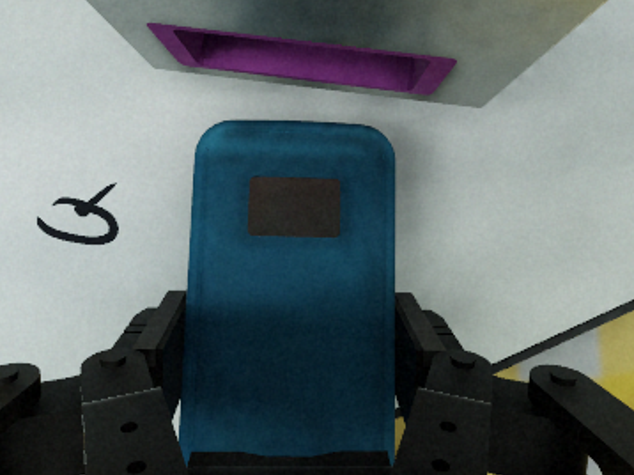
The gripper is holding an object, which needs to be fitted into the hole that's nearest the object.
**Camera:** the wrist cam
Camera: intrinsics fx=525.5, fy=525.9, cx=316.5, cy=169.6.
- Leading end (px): (296, 128)
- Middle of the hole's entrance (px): (302, 62)
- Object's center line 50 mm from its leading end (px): (291, 302)
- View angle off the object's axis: 77.7 degrees
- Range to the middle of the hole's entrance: 12.5 cm
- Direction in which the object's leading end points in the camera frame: [0.02, -0.99, 0.14]
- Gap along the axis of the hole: 9 mm
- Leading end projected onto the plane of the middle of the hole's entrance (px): (300, 99)
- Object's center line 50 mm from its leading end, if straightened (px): (272, 301)
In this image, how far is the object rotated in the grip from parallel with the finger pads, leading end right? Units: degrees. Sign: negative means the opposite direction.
0.5
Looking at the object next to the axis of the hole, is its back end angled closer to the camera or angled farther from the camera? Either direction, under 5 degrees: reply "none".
none
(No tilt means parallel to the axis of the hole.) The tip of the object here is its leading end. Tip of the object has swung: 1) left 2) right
1
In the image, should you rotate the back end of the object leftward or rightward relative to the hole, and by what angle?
Leftward, 6.0°
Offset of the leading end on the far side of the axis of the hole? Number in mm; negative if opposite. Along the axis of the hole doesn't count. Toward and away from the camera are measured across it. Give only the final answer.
33
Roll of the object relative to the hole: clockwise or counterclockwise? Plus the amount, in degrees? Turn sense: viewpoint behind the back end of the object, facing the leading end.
Clockwise, 4.0 degrees
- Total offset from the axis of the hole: 33 mm
